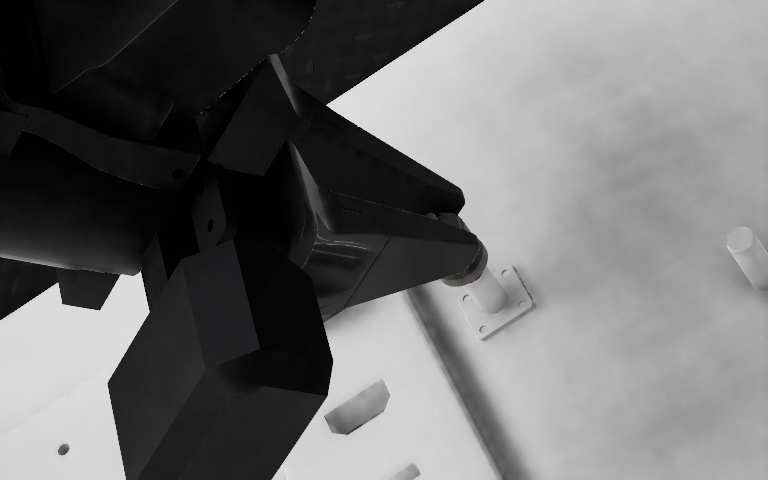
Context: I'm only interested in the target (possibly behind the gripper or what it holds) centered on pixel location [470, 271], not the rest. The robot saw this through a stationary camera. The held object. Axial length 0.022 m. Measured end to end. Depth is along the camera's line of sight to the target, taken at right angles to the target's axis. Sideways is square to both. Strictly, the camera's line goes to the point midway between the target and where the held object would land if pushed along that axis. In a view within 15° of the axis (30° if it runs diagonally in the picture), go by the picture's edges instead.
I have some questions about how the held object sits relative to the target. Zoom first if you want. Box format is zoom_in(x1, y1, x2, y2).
zoom_in(390, 210, 490, 310)
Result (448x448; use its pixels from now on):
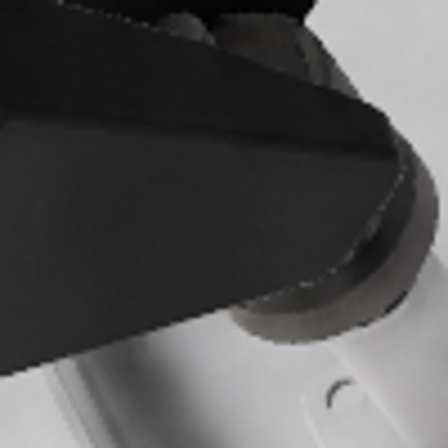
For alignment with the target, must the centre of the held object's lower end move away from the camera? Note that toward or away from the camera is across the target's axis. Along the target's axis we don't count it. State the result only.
No
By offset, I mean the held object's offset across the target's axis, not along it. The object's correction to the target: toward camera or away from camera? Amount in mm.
Toward camera, 3 mm.
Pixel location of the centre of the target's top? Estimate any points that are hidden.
(361, 274)
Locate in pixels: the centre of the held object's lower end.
(328, 243)
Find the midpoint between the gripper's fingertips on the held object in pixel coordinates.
(321, 90)
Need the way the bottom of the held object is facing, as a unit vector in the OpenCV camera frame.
[0.43, 0.54, 0.72]
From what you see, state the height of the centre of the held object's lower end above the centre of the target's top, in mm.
1 mm
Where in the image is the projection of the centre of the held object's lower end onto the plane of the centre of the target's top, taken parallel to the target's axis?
(334, 251)
